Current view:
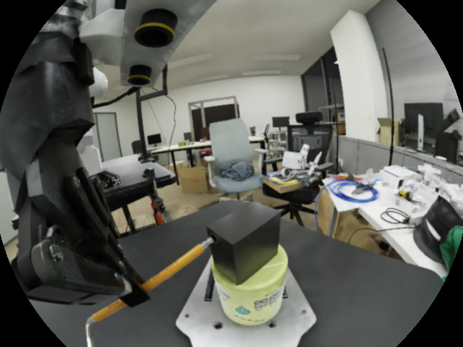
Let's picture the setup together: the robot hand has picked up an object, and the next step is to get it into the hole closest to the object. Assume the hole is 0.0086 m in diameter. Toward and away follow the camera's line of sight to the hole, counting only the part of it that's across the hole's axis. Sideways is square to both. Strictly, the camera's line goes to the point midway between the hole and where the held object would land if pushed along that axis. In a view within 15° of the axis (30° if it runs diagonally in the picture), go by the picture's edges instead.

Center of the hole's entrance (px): (213, 238)
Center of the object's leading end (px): (212, 239)
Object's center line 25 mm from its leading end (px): (189, 257)
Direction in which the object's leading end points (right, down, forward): [0.73, -0.52, 0.44]
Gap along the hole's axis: 2.0 mm
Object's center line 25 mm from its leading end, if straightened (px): (186, 252)
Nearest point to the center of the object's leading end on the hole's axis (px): (211, 239)
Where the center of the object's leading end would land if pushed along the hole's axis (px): (214, 238)
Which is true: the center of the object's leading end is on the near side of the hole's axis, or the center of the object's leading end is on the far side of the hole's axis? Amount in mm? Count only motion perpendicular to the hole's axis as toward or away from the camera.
Hard to tell from this view: somewhere between 7.0 mm to the near side and 3.0 mm to the far side. A closer look or another angle would help.
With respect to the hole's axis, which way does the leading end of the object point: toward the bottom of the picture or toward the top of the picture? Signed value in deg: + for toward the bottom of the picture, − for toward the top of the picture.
-10
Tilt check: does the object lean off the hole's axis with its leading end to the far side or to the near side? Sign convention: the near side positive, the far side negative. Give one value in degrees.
15
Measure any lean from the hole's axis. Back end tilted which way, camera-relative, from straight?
Away from the camera.
